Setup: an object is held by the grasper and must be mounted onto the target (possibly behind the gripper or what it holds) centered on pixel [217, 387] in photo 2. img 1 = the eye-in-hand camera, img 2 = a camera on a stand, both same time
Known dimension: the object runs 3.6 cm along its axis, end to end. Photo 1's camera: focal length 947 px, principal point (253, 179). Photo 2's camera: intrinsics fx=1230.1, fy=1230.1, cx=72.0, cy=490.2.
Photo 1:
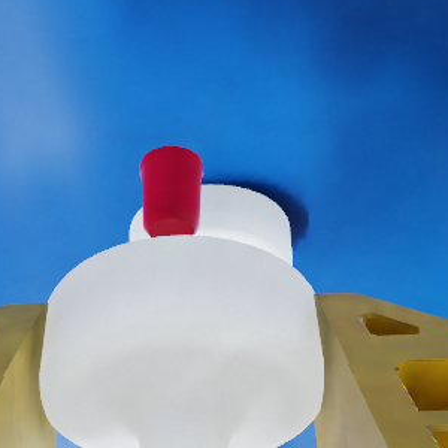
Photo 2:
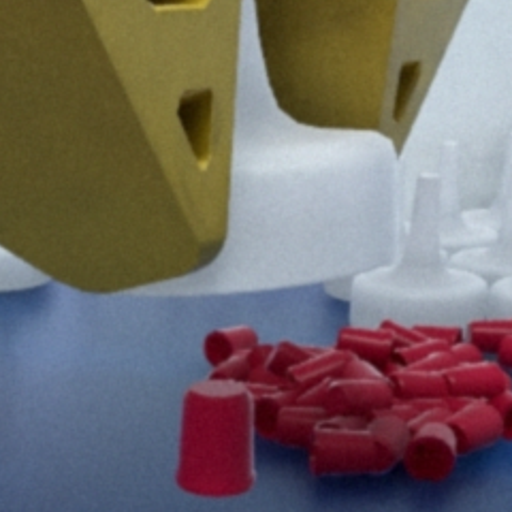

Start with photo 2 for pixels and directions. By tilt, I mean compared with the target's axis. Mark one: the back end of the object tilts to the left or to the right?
left

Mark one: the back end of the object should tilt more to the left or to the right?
right

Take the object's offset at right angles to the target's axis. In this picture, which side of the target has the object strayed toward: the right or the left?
It has strayed toward the right.

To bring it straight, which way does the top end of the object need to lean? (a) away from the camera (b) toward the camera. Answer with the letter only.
b

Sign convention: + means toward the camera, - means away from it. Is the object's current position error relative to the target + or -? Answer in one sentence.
The error is -.

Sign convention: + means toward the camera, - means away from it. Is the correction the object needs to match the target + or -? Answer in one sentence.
The correction is +.

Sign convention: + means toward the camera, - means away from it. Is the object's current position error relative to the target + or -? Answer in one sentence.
The error is -.
